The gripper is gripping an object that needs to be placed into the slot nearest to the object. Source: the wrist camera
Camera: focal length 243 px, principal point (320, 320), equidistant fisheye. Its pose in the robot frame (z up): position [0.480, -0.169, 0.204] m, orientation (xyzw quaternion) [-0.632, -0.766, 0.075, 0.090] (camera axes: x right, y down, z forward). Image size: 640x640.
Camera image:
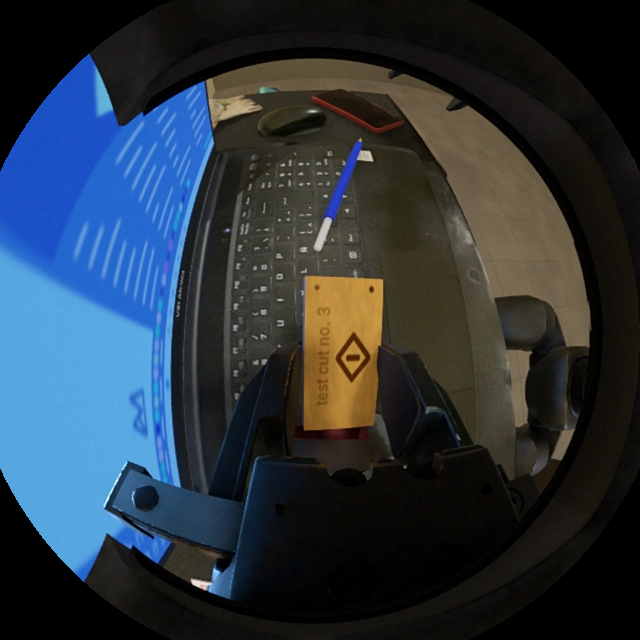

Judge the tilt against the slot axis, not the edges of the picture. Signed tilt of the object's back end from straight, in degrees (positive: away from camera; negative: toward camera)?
+2°
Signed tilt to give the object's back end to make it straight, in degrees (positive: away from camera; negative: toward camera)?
-2°
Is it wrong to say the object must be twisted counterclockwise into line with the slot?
Yes
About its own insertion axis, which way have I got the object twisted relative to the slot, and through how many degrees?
Counterclockwise, through 7 degrees.
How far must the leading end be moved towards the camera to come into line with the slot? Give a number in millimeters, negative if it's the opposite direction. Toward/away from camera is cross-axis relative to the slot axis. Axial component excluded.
-0.6
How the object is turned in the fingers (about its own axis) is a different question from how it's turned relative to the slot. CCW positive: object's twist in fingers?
+9°
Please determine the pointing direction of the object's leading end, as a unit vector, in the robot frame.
[0.93, 0.17, -0.32]
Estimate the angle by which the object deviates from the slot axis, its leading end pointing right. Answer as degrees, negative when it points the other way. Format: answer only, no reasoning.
1
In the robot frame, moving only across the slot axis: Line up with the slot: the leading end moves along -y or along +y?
-y
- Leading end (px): (337, 424)
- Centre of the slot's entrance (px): (326, 432)
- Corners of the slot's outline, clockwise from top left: (291, 425), (360, 426), (364, 438), (289, 437)
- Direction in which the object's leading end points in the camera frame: [-0.02, 1.00, 0.10]
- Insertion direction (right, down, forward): [-0.04, 0.99, 0.13]
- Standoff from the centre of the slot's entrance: 5.9 mm
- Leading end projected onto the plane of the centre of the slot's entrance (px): (337, 434)
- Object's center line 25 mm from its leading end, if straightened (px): (341, 376)
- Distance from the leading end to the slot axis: 5.1 mm
